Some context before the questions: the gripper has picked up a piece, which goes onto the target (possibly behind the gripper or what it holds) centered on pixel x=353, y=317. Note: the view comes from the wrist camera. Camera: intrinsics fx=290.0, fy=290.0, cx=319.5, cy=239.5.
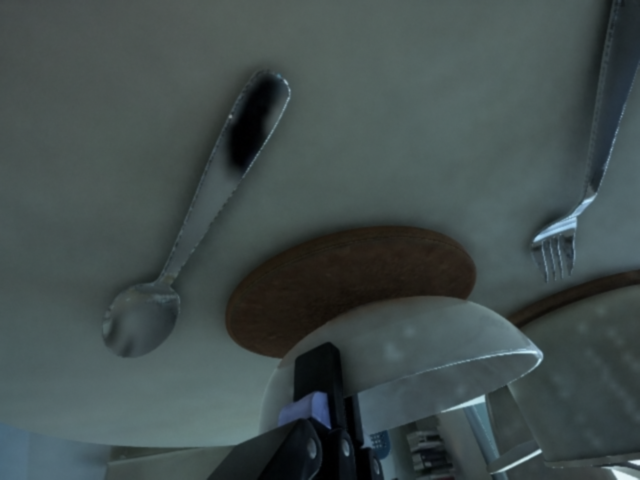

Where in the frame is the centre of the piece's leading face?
(369, 329)

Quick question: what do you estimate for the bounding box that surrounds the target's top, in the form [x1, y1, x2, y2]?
[226, 237, 477, 360]

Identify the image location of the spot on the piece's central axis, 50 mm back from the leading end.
(395, 400)

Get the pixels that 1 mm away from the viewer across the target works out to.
0.5

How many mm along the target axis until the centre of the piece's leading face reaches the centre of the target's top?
8.6 mm

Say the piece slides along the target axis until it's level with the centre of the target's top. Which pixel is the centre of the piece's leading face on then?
(366, 318)

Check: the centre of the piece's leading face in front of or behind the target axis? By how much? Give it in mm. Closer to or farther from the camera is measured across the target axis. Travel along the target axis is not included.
behind, 8.8 mm

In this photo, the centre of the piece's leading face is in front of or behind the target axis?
behind

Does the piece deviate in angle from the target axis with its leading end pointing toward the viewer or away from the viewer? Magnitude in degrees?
0°

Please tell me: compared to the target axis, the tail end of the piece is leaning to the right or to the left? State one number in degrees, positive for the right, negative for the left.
4

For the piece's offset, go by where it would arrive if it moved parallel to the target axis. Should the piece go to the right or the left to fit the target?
It should go to the left.

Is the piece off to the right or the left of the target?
It's off to the right.
